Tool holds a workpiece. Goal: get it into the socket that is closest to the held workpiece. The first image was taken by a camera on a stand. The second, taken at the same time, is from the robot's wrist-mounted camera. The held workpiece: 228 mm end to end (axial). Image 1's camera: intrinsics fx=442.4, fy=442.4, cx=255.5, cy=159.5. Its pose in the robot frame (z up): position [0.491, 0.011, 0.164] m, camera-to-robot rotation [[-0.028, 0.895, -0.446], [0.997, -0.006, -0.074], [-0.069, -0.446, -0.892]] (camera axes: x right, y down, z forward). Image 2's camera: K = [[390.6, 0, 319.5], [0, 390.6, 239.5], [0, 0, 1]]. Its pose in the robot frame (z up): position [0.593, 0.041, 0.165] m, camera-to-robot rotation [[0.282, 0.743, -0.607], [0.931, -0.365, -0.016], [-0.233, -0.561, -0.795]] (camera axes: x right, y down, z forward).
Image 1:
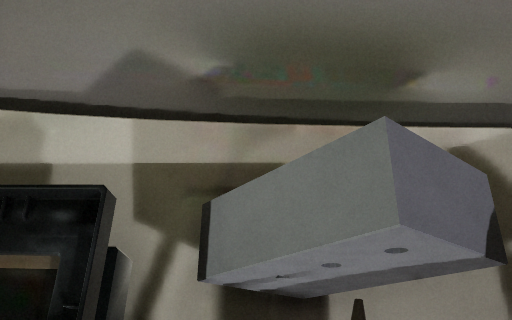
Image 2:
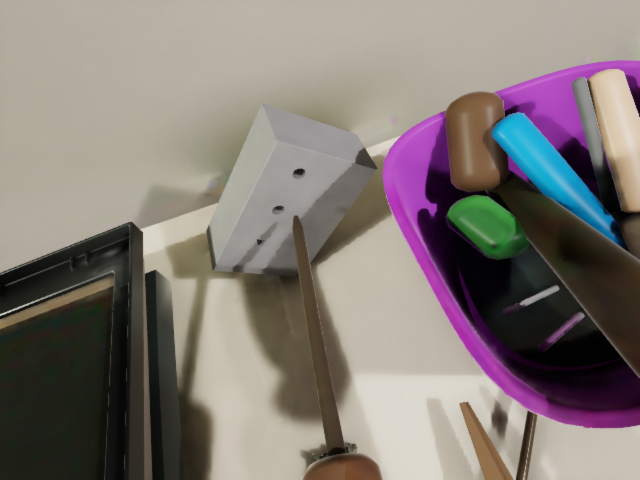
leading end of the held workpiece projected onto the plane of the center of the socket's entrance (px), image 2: [290, 201]
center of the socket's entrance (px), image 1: [331, 265]
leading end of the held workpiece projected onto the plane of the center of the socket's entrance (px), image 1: [355, 263]
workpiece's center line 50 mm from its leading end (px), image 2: [310, 302]
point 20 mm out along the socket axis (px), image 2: [288, 239]

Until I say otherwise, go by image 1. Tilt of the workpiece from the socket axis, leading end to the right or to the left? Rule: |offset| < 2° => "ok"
right

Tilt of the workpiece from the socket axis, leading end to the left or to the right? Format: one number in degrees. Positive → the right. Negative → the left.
6

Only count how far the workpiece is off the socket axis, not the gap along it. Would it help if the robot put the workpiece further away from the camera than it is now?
Yes

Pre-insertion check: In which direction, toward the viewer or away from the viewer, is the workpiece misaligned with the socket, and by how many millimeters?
Toward the viewer, 1.5 mm

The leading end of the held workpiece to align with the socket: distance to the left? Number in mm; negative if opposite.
7.3
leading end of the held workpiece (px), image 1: [358, 299]

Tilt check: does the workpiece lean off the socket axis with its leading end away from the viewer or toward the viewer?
away

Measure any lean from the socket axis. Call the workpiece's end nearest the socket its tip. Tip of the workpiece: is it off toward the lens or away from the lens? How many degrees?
Away from the lens, 8°
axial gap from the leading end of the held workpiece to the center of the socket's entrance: 10.8 mm
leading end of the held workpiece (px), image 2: [295, 217]
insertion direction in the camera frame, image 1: [0.01, -0.89, 0.45]
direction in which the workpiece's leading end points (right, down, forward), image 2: [-0.16, -0.70, 0.69]
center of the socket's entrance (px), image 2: [278, 210]
